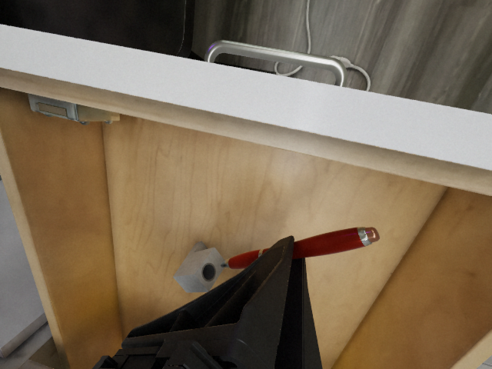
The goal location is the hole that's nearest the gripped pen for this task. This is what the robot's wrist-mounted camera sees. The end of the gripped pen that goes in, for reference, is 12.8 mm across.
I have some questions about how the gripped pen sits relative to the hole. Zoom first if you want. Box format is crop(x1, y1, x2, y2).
crop(170, 210, 270, 310)
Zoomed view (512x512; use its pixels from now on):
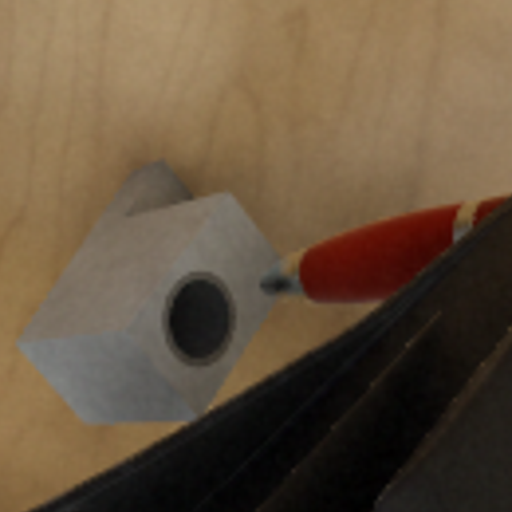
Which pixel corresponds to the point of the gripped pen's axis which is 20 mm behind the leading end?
[337, 270]
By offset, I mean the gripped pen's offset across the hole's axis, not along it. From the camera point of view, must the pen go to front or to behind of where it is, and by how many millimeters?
To front, 9.1 mm
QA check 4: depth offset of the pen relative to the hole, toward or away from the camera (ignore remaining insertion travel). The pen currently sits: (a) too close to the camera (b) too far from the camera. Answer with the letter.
b
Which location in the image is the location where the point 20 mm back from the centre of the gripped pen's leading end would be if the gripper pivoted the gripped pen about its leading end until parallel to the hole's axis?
[337, 273]
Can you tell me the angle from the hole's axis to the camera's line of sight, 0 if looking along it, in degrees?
35
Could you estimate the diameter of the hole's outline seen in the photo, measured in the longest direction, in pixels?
79
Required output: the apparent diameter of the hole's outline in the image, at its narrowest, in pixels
59
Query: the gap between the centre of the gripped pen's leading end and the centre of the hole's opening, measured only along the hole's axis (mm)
9.2
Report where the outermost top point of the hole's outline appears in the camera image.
[198, 279]
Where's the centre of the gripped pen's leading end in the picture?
[267, 284]
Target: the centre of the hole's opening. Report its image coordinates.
[200, 318]
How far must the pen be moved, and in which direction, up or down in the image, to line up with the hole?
4.2 mm down
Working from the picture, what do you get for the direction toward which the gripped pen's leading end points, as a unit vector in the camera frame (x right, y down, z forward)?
[-0.71, 0.38, 0.59]
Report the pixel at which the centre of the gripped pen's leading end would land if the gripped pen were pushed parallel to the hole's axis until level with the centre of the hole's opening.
[237, 288]
